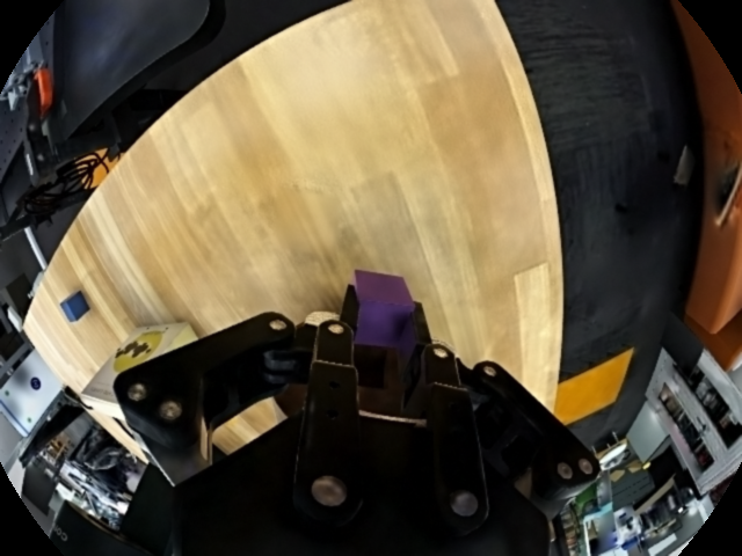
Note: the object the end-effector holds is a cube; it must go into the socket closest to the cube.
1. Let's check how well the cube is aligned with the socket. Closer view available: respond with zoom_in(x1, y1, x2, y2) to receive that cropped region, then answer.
zoom_in(230, 260, 390, 420)
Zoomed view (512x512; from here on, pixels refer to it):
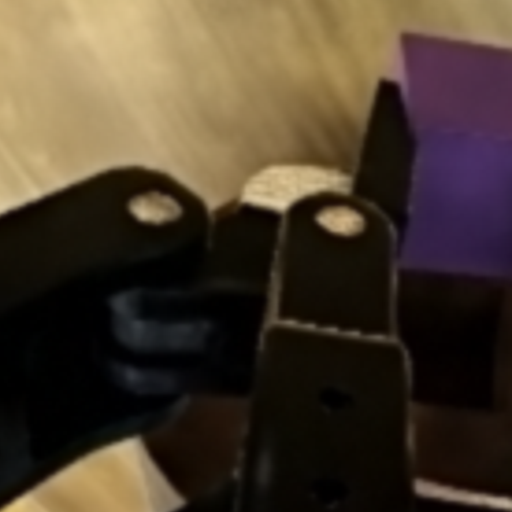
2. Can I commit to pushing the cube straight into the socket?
Not yet. Swing the cube's tail end 7° left, pivoting on its leading end. Twist it 10° clockwise, as seen from its tail end. Shift the cube 2 mm left and 13 mm towards the camera. Then push it straight in.
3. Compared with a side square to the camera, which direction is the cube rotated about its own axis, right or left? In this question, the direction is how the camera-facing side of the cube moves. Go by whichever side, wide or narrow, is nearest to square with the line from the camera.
Right
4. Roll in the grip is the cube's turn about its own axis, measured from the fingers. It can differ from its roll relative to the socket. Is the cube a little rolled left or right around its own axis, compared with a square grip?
Right
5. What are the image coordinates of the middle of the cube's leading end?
[449, 219]
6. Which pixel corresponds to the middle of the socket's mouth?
[420, 336]
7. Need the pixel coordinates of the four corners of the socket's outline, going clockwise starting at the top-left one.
[344, 267], [507, 287], [508, 412], [320, 390]
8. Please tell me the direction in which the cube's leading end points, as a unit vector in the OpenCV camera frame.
[-0.25, 0.84, 0.48]
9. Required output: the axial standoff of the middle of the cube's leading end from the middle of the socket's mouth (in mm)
14
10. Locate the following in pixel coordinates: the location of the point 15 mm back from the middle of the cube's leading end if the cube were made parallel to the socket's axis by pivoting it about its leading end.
[462, 141]
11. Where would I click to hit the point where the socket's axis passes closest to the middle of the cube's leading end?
[430, 271]
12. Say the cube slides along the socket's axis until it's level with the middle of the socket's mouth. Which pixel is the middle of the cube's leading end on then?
[439, 282]
